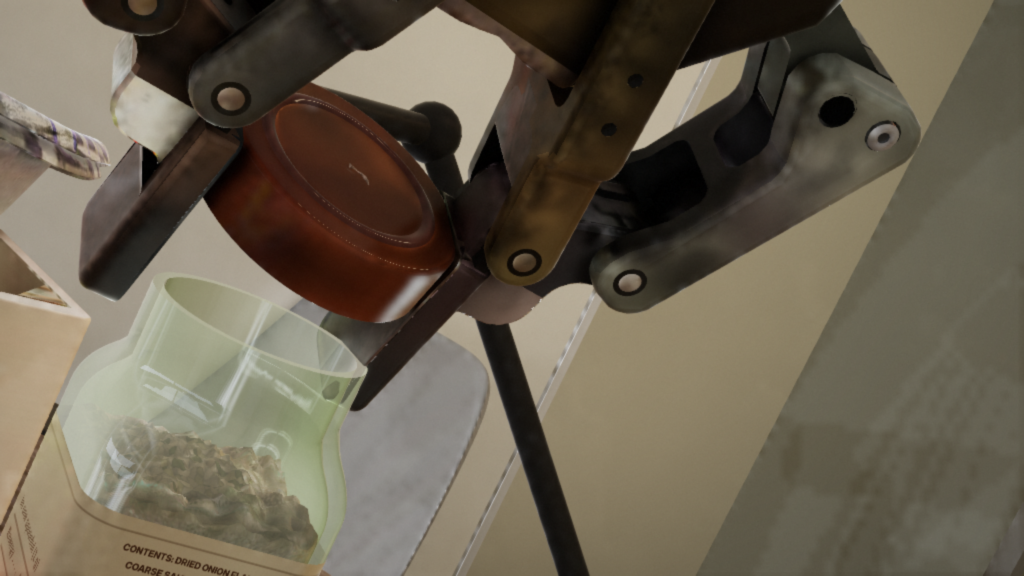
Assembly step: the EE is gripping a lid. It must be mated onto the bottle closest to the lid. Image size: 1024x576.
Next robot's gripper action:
Tilt the lid's rear end 14° left and 20° to the far side, pivoting on its lower end. Then push it straight on.
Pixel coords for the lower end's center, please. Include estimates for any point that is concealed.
(307, 218)
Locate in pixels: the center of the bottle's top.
(262, 323)
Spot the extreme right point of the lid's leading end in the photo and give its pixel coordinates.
(415, 299)
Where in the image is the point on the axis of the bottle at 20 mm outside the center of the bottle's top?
(311, 215)
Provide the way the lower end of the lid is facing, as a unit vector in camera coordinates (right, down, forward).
[-0.63, 0.66, 0.41]
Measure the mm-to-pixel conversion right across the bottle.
6.1
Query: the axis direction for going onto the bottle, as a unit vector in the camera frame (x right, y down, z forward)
[-0.43, 0.89, 0.13]
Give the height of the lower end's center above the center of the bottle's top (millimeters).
19.2 mm
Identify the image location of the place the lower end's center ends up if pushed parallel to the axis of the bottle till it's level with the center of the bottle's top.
(259, 322)
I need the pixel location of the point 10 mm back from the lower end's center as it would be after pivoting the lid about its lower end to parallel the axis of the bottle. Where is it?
(332, 164)
